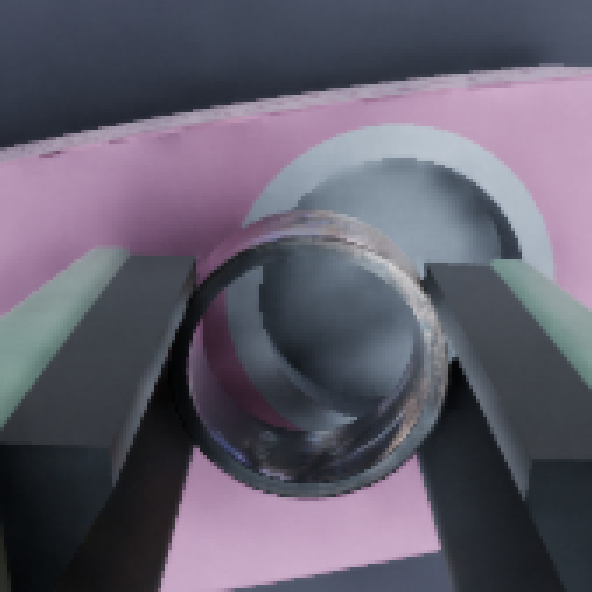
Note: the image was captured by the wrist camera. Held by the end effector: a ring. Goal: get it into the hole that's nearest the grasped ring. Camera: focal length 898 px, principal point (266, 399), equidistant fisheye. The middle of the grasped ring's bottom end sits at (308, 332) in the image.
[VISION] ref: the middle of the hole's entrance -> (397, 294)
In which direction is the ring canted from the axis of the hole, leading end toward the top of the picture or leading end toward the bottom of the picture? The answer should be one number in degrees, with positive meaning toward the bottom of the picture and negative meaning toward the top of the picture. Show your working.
Leading end at (308, 332)
10 mm back along its center line: (309, 361)
If it were straight, that would be at (321, 360)
The difference has a component of 0.7 px toward the bottom of the picture
At about 8.81 px/mm, that's 0.7 / 8.81 = 0.1 mm
Its back end leans asin(0.1 / 10) = 1° that way, so its leading end points toward the top of the picture
So: -1
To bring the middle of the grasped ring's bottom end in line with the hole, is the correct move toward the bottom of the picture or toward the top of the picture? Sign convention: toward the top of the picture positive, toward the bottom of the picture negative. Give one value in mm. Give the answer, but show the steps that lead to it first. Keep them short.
Leading end at (308, 332), hole at (397, 294)
Gap along the axis ≈ 3.8 mm
Pushed straight in, it lands at (304, 323)
Its miss has a component of 27.2 px toward the bottom of the picture
Scale that way ≈ 7.88 px/mm
Offset = 27.2 / 7.88 = 3.5 mm
So: 3.5
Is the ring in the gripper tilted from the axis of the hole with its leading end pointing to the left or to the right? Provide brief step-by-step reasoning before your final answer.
Leading end at (308, 332)
10 mm back along its center line: (309, 361)
If it were straight, that would be at (321, 360)
The difference has a component of 11.8 px to the left
At about 9.22 px/mm, that's 11.8 / 9.22 = 1.3 mm
Its back end leans asin(1.3 / 10) = 7° that way, so its leading end points to the right
So: right
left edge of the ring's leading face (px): (183, 331)
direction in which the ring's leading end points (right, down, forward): [0.04, -0.37, 0.93]
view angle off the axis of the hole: 20°
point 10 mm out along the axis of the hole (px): (417, 317)
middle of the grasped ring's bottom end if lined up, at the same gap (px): (404, 303)
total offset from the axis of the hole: 12.0 mm
